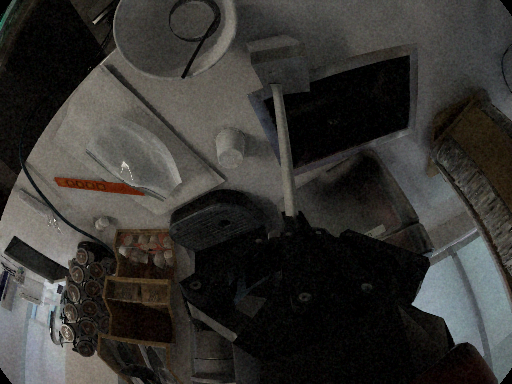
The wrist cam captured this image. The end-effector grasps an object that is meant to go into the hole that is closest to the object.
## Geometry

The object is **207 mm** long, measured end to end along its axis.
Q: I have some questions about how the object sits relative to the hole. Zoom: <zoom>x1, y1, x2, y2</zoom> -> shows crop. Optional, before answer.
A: <zoom>220, 60, 320, 160</zoom>
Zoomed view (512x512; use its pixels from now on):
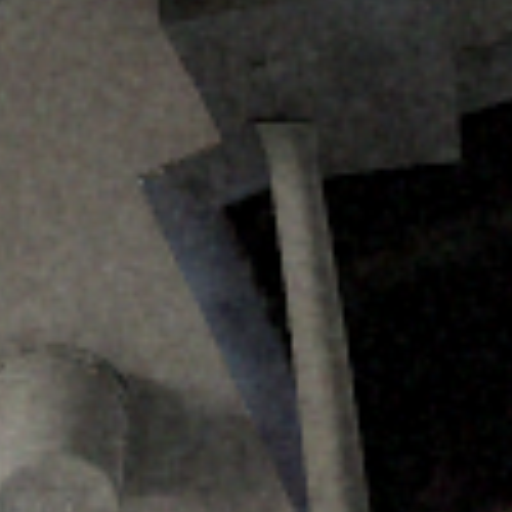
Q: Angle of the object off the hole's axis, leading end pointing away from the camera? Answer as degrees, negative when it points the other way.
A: +20.2
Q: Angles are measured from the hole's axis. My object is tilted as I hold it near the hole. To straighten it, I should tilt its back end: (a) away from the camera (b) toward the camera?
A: a
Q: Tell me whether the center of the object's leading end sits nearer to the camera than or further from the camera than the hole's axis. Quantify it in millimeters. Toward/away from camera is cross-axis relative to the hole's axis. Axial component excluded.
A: Hard to tell from this view: probably between 11.0 mm nearer and 1.0 mm nearer. A closer look or another angle would help.
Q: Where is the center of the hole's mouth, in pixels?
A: [279, 121]
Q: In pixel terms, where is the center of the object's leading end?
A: [287, 123]
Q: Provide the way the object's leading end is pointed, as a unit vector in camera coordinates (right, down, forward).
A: [-0.04, -0.93, 0.35]
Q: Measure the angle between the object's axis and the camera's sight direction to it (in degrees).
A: 41.0
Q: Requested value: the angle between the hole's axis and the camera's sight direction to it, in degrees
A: 61.1
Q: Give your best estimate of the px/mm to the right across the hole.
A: 4.6
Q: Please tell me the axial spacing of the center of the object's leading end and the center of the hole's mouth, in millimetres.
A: 2.3
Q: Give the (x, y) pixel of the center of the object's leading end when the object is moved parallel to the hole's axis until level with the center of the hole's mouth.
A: [286, 113]
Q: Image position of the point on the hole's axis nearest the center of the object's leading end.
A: [280, 130]
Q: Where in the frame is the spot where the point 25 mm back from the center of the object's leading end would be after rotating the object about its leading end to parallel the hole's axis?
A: [299, 226]
